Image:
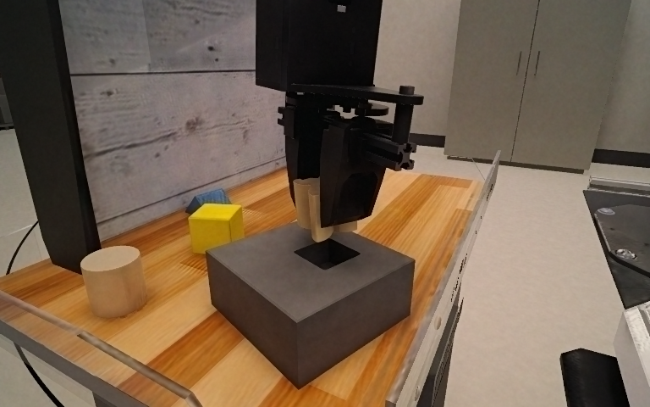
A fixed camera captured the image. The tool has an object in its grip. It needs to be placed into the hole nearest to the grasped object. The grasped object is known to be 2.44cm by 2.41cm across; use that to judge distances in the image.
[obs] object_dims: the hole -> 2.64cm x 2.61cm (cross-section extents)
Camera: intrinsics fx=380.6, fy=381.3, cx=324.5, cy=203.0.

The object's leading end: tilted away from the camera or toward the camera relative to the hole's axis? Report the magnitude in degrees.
away, 5 degrees
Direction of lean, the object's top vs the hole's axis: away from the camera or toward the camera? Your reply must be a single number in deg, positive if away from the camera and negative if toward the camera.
-5
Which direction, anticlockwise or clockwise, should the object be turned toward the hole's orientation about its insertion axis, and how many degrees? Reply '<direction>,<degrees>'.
anticlockwise,13
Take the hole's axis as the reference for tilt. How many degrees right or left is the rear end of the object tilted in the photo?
4° left.
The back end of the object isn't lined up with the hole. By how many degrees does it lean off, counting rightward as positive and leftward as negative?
-4°
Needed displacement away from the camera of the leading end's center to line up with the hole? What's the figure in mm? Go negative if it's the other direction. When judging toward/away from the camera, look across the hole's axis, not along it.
-3.5
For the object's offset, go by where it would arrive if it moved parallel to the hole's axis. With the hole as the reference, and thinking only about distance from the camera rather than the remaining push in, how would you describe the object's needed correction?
Closer to the camera
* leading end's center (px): [326, 226]
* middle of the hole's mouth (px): [326, 252]
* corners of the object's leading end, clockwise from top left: [296, 223], [335, 212], [358, 229], [316, 243]
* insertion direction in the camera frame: [0.00, 0.94, 0.35]
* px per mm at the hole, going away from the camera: 0.9
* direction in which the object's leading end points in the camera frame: [0.06, 0.90, 0.43]
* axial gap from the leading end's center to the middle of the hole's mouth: 13.6 mm
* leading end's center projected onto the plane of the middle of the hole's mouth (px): [326, 249]
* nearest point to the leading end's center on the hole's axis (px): [327, 229]
